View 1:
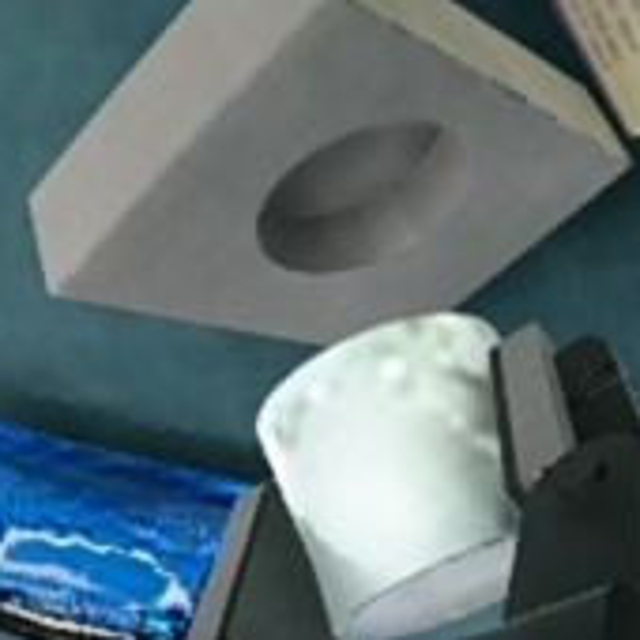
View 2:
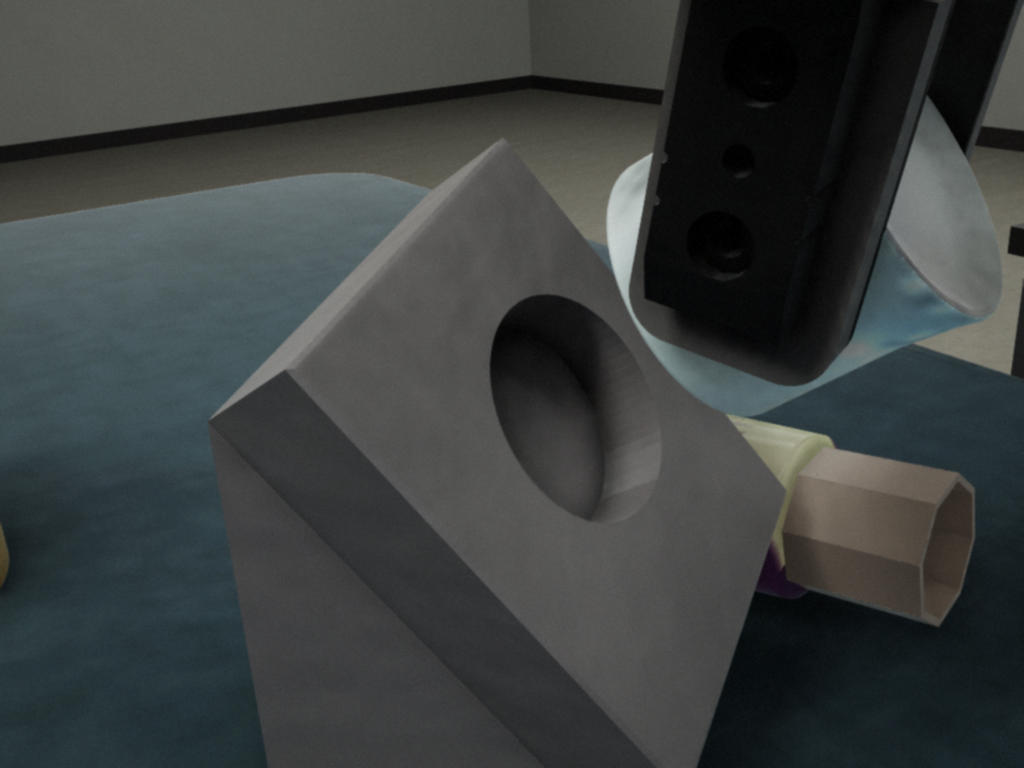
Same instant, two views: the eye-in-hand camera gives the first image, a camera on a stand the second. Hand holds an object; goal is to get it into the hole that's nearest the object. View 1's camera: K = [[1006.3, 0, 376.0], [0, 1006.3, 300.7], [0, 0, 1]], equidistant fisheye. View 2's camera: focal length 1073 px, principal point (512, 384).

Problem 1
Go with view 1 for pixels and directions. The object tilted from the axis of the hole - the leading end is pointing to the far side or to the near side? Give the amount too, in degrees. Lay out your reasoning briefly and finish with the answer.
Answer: Leading end at (379, 387)
20 mm back along its center line: (436, 520)
If it were straight, that would be at (435, 521)
The difference has a component of 0.7 px to the near side
At about 2.09 px/mm, that's 0.7 / 2.09 = 0.3 mm
Its tail end leans asin(0.3 / 20) = 1° that way, so its leading end points to the far side
Final answer: Far side, 1°
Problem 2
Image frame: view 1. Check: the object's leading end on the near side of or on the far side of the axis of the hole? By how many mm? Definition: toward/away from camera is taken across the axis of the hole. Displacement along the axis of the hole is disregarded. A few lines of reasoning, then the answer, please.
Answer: View 1: leading end at (379, 387), hole at (367, 202)
View 2: leading end at (700, 287), hole at (581, 405)
Let g be the gap along the axis, d the offset away from view 1's camera, and s the offset to the right in view 1
s ≈ -9.1 mm
In view 1 it looks 23.0 mm out along the axis: 0.83 g + 0.55 d + 0.02 s = 23.0
In view 2 it looks -7.0 mm across the axis (down is positive): 0.99 d + 0.14 s = -7.0
Solving: g = 31.8 mm, d = -5.8 mm
Final answer: Near side, 5.8 mm
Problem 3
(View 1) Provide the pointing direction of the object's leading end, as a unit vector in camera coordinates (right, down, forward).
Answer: [-0.36, -0.80, 0.48]
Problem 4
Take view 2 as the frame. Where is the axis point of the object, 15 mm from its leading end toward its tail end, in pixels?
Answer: (802, 233)
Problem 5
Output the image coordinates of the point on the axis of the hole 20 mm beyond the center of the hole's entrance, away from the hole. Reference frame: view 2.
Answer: (685, 357)
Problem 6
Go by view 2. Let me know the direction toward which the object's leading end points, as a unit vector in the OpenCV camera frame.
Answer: [-0.67, 0.36, 0.66]
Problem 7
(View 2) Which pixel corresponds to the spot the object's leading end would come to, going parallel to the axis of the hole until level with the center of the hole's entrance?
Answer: (528, 376)
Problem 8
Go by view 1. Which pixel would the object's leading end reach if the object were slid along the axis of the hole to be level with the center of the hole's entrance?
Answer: (303, 207)
